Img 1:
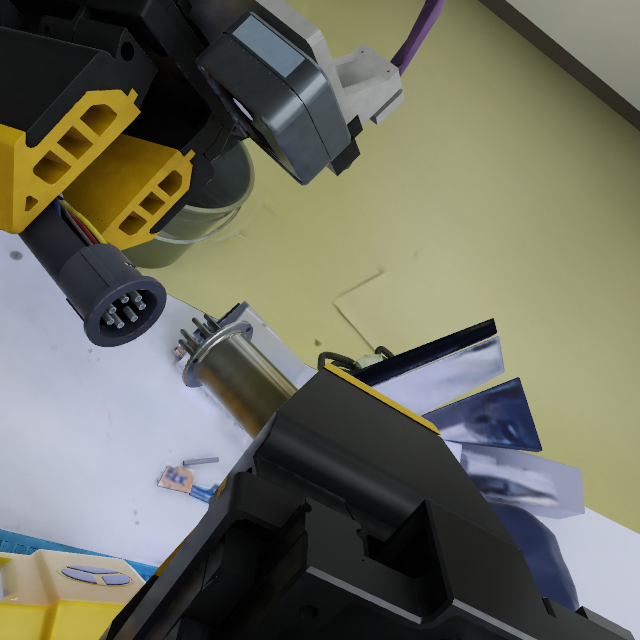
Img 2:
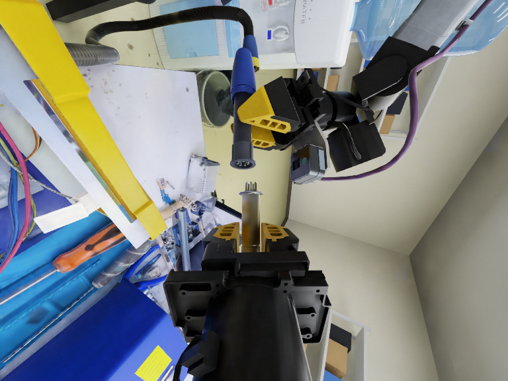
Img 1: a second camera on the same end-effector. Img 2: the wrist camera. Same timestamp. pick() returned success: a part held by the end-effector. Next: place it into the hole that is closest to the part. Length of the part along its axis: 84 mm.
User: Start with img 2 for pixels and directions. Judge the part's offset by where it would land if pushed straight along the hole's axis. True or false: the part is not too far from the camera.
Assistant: False
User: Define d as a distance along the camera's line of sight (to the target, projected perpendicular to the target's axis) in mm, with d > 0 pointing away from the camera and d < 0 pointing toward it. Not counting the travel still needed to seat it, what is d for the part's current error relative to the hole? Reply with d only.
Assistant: 9.6
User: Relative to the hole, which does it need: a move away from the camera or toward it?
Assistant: toward
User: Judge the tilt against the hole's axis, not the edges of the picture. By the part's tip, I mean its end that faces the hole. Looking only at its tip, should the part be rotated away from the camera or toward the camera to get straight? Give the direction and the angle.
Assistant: Away from the camera, 4°
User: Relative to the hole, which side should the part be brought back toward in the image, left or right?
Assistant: Left
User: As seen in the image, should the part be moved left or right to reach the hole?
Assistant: Left
